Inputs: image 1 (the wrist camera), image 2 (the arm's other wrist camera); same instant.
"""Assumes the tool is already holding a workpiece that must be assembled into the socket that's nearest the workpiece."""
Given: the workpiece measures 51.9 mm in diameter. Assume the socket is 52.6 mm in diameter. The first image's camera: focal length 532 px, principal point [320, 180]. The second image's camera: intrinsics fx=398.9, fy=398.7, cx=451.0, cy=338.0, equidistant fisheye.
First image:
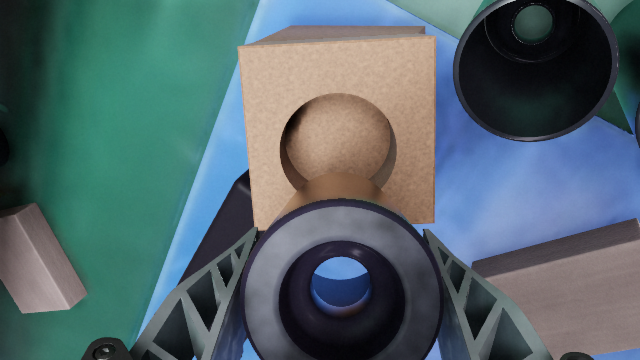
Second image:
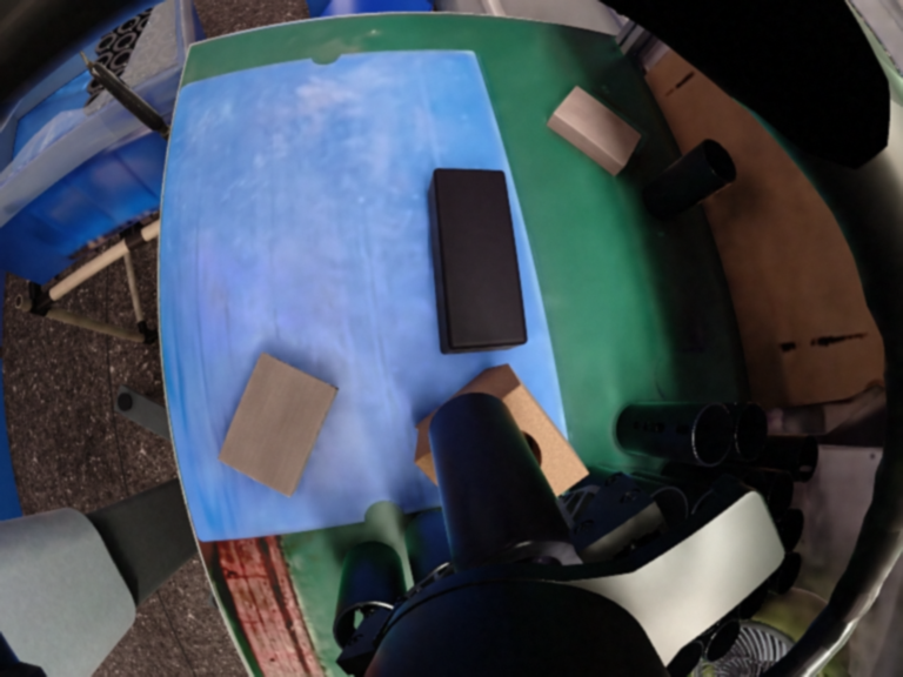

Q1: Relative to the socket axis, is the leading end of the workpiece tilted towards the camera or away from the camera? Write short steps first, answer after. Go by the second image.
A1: If it were straight, the workpiece would be seen about 25° from end-on
It's seen about 36° from end-on
Its rear end leans 36 - 25 = 11° away from the camera, so its leading end points towards the camera
So: Towards
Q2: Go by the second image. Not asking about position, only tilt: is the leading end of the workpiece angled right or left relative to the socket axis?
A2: Left
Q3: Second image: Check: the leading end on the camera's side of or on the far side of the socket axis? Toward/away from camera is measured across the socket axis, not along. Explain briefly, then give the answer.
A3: The second image: leading end at [471, 429], socket at [502, 463]
The first image: leading end at [339, 228], socket at [338, 151]
Let g be the gap along the axis, d the offset away from the second image's camera, and s the offset to the right in the second image
s ≈ -14.1 mm
In the second image it looks -25.3 mm out along the axis: 0.51 g + 0.86 d + 0.05 s = -25.3
In the first image it looks 35.1 mm out along the axis: 0.23 g - 0.88 d - 0.41 s = 35.1
Solving: g = 5.5 mm, d = -31.9 mm
So: Camera's side
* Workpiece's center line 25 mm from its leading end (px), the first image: [339, 238]
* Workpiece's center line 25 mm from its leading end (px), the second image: [479, 453]
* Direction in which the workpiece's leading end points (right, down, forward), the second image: [-0.15, -0.35, 0.92]
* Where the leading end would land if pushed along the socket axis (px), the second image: [470, 425]
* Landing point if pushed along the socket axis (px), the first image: [339, 224]
